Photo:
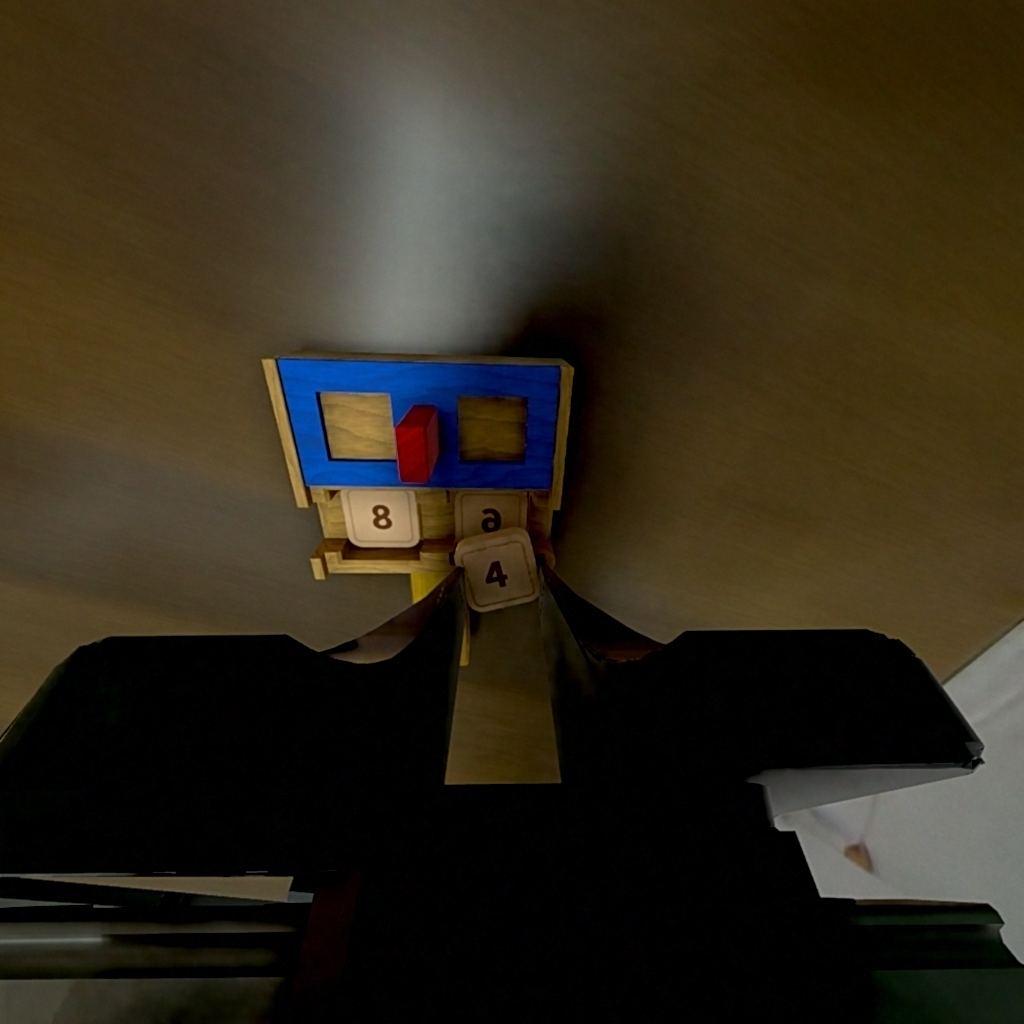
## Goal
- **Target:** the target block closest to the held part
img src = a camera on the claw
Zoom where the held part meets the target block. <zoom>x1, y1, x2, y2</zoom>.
<zoom>390, 480, 600, 690</zoom>
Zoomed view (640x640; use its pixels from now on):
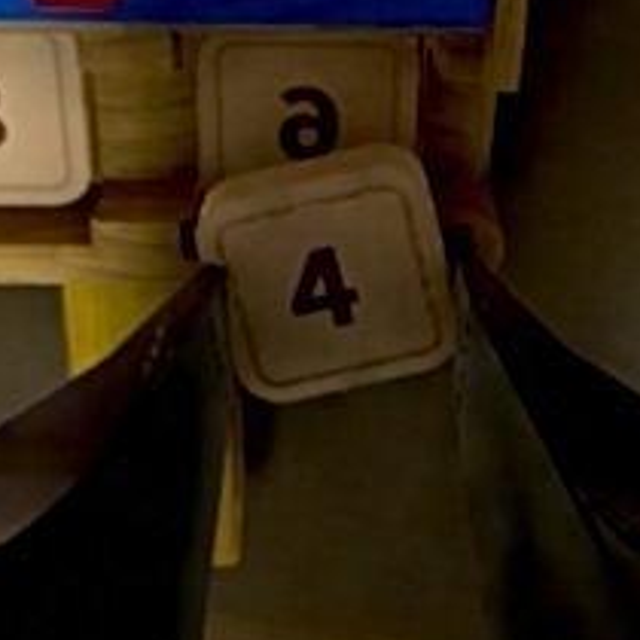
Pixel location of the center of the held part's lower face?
[331, 260]
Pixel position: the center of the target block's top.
[307, 123]
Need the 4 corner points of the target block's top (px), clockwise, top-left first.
[190, 20], [423, 22], [413, 217], [199, 216]
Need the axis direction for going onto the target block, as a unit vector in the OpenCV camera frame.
[-0.04, -0.47, 0.88]
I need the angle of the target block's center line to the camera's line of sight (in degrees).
29
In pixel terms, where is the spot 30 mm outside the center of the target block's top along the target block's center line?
[304, 261]
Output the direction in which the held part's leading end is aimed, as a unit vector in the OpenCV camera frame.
[-0.02, -0.31, 0.95]
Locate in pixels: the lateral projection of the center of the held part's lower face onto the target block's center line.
[306, 164]
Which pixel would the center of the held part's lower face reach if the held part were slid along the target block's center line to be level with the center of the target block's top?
[330, 215]
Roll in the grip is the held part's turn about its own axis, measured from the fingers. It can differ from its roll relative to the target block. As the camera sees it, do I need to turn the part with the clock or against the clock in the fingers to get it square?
with
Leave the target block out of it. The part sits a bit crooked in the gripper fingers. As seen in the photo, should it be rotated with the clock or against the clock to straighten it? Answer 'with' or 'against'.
with
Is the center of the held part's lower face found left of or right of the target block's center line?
right
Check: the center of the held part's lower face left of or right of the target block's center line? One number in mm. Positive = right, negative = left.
+3.0
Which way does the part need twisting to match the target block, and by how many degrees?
Clockwise, 15°
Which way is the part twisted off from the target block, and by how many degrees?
Counterclockwise, 15°
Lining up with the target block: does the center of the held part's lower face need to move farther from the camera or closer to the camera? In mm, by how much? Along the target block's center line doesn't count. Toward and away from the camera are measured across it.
14.0 mm closer
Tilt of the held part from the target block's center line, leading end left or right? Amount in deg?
1° right
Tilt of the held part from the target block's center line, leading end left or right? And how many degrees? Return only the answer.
1° right
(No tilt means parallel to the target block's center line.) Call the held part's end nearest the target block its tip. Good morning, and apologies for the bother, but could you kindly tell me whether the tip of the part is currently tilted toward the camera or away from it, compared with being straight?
Away
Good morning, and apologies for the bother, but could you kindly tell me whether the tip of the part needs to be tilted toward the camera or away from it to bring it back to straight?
Toward
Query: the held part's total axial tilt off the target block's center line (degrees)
10
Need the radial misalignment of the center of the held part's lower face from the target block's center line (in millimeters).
14.3
